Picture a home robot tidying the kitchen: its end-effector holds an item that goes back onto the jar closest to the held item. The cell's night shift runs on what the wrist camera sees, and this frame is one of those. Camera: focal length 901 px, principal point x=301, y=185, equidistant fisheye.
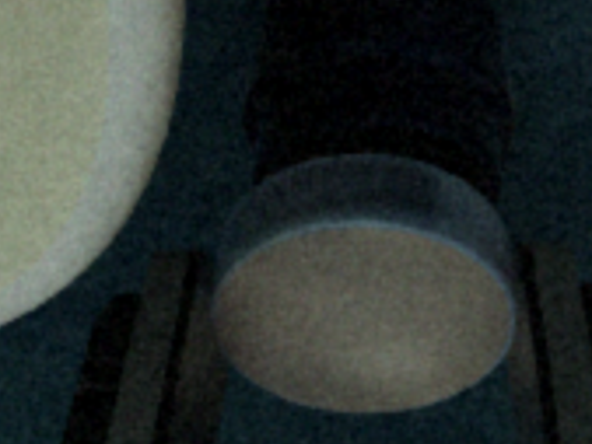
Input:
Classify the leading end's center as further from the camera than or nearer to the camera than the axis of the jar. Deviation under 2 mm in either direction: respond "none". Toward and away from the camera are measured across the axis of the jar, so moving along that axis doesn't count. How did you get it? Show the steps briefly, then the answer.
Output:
Leading end at x=364, y=263, jar at x=377, y=194
Gap along the axis ≈ 11.4 mm
Pushed straight on, it lands at x=366, y=194
Its miss has a component of 0.3 px further from the camera
Scale that way ≈ 3.9 px/mm
Offset = 0.3 / 3.9 = 0.1 mm
=> none

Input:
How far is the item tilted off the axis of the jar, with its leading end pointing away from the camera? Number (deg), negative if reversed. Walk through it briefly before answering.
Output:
Leading end at x=364, y=263
10 mm back along its center line: x=363, y=319
If it were straight, that would be at x=362, y=328
The difference has a component of 7.1 px nearer to the camera
At about 3.34 px/mm, that's 7.1 / 3.34 = 2.1 mm
Its tail end leans asin(2.1 / 10) = 12° that way, so its leading end points further from the camera
=> 12

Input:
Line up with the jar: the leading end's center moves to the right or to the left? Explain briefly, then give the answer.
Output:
Leading end at x=364, y=263, jar at x=377, y=194
Gap along the axis ≈ 11.4 mm
Pushed straight on, it lands at x=366, y=194
Its miss has a component of 10.7 px to the left
Scale that way ≈ 6.91 px/mm
Offset = 10.7 / 6.91 = 1.5 mm
=> Right

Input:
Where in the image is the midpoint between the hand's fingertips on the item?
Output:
x=362, y=323

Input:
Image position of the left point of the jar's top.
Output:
x=252, y=191

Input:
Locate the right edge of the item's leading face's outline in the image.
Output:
x=508, y=264

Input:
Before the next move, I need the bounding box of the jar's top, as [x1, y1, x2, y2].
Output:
[253, 116, 502, 257]

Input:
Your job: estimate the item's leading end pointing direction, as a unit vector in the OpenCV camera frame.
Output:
[0.06, -0.68, 0.73]

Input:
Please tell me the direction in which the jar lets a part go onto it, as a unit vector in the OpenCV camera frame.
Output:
[0.06, -0.82, 0.57]
